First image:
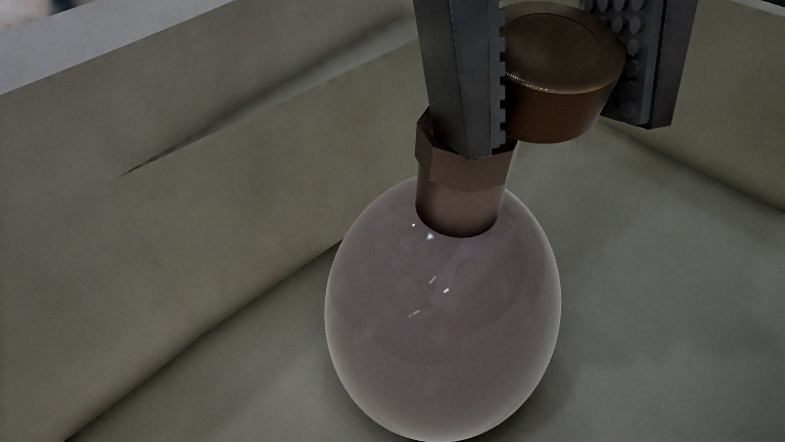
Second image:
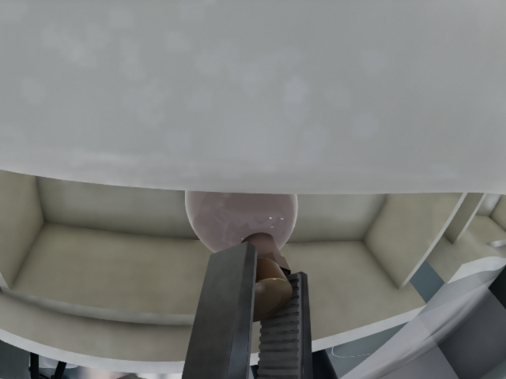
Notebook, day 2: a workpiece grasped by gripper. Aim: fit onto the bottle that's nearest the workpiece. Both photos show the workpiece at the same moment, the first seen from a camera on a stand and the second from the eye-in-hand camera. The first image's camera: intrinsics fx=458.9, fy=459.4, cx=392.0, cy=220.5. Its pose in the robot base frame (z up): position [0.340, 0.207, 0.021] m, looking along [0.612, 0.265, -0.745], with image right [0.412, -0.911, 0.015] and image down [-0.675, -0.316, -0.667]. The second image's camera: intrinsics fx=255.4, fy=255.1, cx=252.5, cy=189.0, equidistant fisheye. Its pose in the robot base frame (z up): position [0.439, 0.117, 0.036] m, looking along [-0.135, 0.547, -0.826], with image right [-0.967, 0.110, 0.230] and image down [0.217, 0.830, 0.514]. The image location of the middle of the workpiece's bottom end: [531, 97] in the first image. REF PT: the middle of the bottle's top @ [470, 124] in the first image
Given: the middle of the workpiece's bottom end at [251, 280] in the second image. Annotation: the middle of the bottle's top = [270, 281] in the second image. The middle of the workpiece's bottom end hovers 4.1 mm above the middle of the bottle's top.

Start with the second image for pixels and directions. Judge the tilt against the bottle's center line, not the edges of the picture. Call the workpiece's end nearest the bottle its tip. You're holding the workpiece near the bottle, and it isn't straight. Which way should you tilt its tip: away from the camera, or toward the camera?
toward

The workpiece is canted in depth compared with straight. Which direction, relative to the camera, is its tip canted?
Away from the camera

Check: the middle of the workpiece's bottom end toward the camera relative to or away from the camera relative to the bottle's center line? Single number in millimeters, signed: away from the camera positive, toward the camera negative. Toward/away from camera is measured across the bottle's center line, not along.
-11.4

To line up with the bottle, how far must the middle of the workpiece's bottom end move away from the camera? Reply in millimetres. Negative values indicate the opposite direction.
11.4

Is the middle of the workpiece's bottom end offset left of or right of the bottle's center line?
Left

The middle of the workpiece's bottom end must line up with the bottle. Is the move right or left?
Right
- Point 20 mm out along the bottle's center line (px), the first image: [485, 37]
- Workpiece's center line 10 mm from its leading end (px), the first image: [544, 59]
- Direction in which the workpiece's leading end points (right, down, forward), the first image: [-0.02, 0.55, 0.83]
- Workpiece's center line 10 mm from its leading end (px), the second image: [258, 295]
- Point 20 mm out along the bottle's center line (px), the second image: [281, 313]
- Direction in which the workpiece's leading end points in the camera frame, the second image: [-0.34, -0.43, 0.84]
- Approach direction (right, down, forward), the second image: [-0.23, -0.51, 0.83]
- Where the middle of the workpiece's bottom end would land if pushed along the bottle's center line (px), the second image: [249, 274]
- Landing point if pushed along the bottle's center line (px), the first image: [527, 113]
